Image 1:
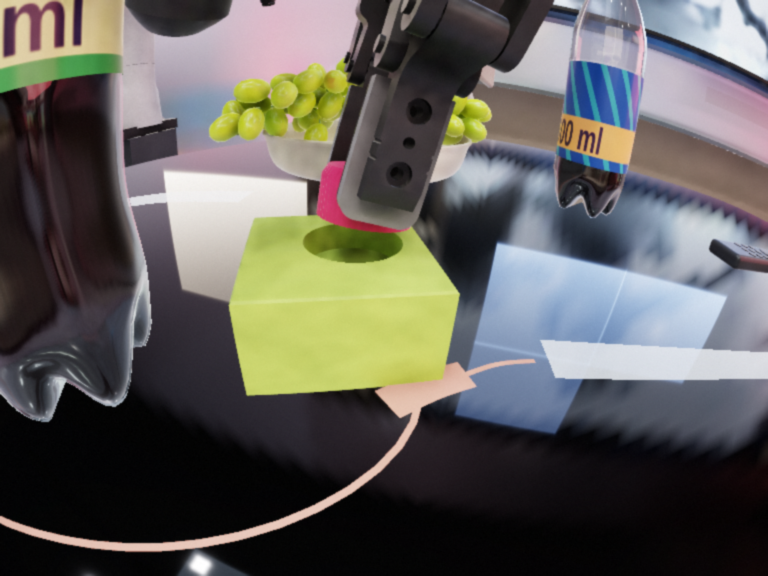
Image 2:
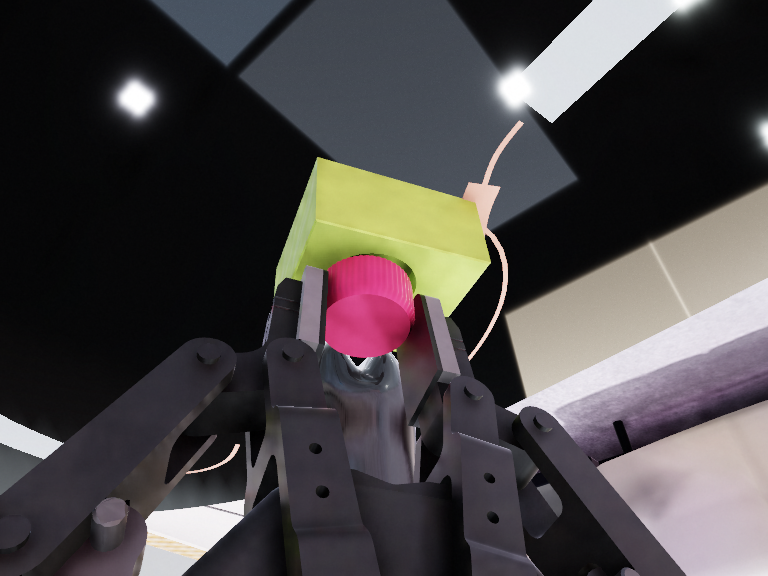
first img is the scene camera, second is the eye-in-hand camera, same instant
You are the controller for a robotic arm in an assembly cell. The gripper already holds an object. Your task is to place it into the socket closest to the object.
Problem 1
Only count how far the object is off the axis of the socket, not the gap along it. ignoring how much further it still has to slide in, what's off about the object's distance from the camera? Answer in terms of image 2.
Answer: it's too close
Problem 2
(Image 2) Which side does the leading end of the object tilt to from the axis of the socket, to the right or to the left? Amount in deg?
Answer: Right, 1°
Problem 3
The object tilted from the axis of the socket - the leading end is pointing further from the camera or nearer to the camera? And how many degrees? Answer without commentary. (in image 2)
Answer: Further, 8°
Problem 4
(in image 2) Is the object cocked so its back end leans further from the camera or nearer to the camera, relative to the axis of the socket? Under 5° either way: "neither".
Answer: Nearer
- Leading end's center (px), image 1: [363, 217]
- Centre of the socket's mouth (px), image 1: [352, 240]
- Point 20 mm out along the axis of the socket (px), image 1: [355, 179]
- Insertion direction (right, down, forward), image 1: [-0.06, 0.87, 0.50]
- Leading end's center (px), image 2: [365, 292]
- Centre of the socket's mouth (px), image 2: [369, 286]
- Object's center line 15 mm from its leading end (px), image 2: [365, 325]
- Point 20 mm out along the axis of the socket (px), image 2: [372, 334]
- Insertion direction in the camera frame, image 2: [-0.06, -0.76, 0.65]
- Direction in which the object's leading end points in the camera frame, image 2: [-0.03, -0.66, 0.75]
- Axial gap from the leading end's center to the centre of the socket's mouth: 6.5 mm
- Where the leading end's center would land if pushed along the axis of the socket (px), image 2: [364, 277]
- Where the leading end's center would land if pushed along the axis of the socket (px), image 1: [363, 236]
